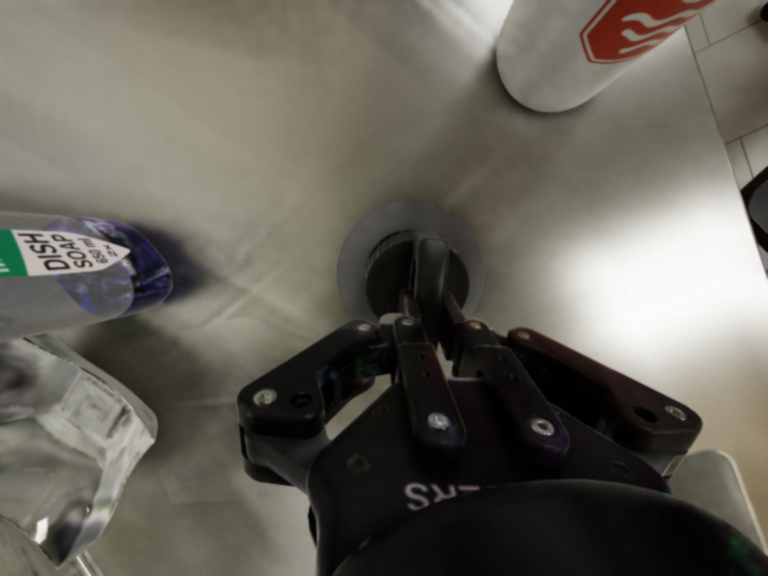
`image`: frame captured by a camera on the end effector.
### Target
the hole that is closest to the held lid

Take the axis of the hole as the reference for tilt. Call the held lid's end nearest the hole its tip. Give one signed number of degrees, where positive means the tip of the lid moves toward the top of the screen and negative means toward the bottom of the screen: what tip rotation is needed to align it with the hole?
-15
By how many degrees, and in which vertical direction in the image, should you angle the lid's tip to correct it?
15° down
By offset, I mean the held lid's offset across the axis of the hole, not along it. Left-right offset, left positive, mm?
-3.1 mm
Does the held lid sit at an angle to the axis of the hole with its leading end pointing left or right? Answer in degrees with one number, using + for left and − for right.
5
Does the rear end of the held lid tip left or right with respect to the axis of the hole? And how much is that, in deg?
5° right
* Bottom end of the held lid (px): (413, 277)
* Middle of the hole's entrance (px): (409, 276)
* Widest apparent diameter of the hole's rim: 93 px
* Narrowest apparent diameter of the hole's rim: 91 px
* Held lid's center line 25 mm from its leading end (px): (418, 292)
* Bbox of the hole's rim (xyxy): [363, 229, 456, 321]
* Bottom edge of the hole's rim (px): (408, 321)
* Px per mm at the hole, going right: 1.3
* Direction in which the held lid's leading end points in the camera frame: [-0.02, -0.40, 0.91]
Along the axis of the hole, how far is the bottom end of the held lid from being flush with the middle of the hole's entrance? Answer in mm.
Hard to tell from nearly end-on: probably 2 to 26 mm. A side view would help.
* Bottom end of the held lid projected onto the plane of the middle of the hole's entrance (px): (413, 275)
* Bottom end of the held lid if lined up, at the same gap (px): (409, 278)
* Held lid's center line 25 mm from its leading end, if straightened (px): (415, 282)
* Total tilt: 16°
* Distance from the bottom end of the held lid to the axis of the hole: 3.1 mm
